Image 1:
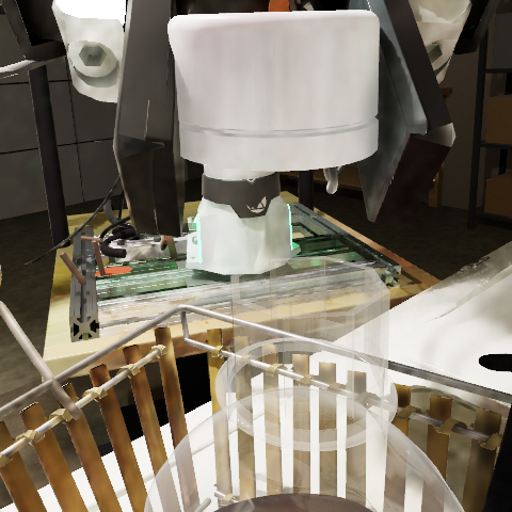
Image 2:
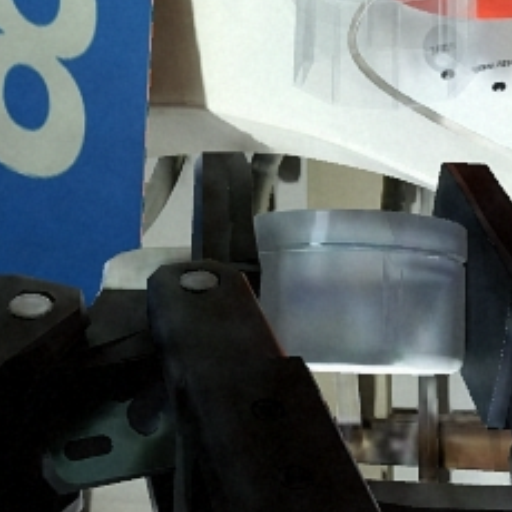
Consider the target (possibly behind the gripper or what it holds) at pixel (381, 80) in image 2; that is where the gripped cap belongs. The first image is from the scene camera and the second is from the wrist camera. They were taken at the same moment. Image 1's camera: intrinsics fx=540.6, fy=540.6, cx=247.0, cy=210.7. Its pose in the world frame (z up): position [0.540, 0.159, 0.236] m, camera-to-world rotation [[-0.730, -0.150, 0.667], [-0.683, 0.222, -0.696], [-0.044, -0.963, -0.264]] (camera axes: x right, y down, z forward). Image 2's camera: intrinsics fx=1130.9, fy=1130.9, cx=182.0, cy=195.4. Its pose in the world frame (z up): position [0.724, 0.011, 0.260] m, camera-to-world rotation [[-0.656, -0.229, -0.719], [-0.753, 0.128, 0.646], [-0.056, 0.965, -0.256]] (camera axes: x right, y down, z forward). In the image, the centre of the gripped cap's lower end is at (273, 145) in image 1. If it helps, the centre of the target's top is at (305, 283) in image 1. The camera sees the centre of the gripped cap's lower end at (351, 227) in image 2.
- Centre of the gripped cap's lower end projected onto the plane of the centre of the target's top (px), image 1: (277, 280)
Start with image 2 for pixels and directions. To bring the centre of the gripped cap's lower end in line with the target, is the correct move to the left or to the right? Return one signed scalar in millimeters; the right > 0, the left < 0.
3.9
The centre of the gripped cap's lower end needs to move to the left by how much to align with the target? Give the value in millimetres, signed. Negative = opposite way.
-3.9
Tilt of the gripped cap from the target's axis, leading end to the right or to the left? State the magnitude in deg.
0°
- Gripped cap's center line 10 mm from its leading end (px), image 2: (350, 299)
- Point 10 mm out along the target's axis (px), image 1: (304, 225)
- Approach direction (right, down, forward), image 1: [0.04, 0.96, 0.26]
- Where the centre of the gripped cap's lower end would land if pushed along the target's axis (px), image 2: (354, 74)
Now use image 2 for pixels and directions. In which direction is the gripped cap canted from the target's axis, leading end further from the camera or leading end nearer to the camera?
Nearer
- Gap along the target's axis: 22.7 mm
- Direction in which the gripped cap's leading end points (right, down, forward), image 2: [0.05, -0.98, 0.18]
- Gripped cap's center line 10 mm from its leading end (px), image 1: (272, 79)
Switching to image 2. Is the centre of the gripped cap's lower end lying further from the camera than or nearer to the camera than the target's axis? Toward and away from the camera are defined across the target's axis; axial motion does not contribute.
Nearer
